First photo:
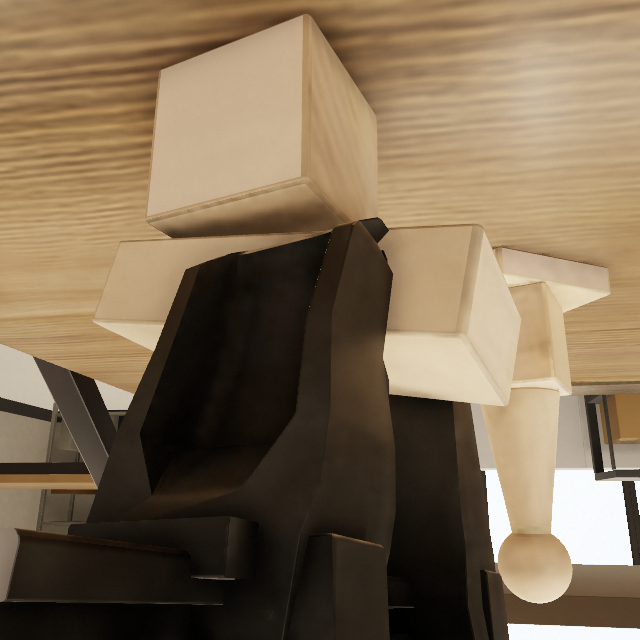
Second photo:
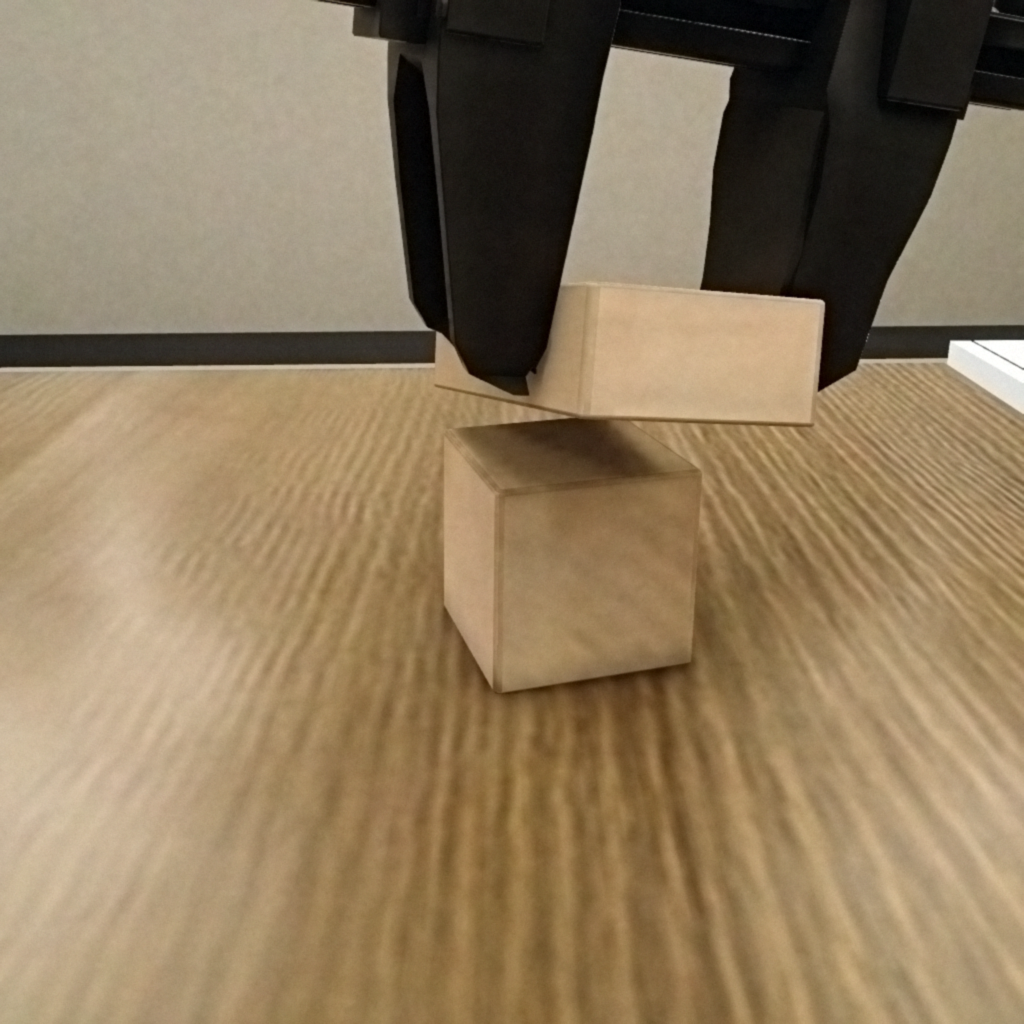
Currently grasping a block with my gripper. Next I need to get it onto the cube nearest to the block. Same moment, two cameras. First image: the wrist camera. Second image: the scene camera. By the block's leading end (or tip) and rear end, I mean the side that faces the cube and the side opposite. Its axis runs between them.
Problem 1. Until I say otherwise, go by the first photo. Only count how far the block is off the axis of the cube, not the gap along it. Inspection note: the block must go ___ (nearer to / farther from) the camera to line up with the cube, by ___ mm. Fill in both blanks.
Farther from, 5.2 mm

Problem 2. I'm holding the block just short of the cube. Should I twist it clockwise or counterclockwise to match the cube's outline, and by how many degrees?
Clockwise, 2.0 degrees.

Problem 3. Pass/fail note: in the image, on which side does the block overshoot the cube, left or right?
Right

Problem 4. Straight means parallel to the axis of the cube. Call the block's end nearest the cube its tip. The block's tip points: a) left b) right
b

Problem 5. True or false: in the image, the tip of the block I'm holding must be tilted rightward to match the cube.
False

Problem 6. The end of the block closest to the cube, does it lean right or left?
It leans right.
